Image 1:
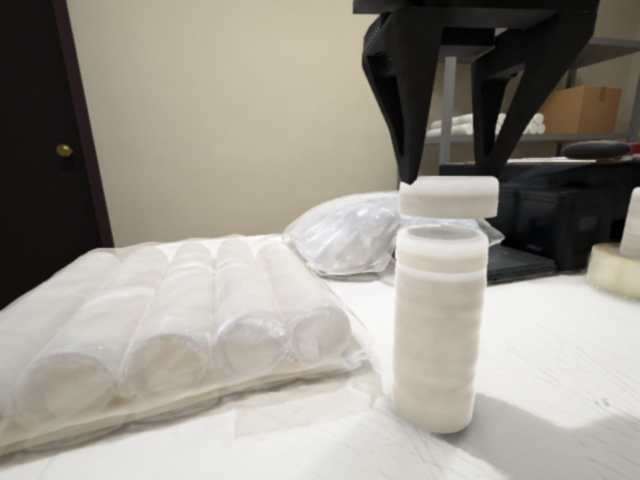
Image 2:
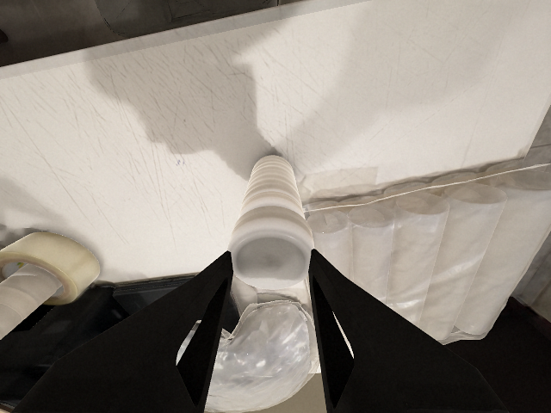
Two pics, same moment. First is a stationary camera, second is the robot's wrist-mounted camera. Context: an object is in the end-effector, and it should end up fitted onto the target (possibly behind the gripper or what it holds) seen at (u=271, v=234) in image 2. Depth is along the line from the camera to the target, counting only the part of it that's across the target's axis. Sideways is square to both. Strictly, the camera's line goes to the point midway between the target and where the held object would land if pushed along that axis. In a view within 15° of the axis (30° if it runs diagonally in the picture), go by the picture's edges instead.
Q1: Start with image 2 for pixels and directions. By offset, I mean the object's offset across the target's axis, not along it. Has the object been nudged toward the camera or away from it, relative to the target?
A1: Toward it

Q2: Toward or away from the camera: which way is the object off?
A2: Toward the camera
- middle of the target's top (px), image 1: [440, 231]
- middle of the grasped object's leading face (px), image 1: [444, 212]
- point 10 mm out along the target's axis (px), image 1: [441, 215]
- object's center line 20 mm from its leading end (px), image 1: [447, 178]
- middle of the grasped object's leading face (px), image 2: [272, 239]
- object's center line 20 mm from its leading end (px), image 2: [270, 262]
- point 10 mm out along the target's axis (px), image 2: [271, 243]
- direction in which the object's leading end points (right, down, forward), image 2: [0.02, -0.52, 0.85]
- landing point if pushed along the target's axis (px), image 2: [272, 229]
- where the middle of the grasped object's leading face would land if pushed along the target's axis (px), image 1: [443, 233]

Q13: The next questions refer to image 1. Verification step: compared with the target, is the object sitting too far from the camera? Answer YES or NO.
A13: NO
